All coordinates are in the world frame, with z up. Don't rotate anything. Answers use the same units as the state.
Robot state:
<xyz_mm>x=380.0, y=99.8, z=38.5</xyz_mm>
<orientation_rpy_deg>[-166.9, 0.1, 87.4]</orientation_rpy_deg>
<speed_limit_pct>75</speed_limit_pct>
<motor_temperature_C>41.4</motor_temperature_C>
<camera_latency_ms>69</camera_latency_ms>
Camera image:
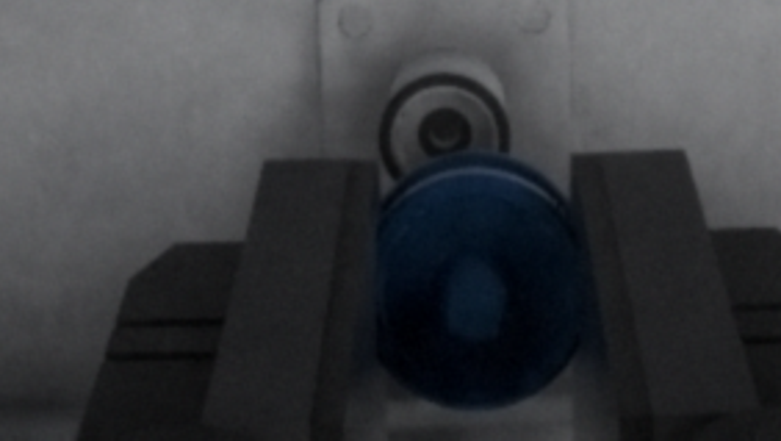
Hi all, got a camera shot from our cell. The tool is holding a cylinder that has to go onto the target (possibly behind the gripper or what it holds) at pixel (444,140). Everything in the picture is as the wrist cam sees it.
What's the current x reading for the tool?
380.0

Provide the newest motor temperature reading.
41.4 C
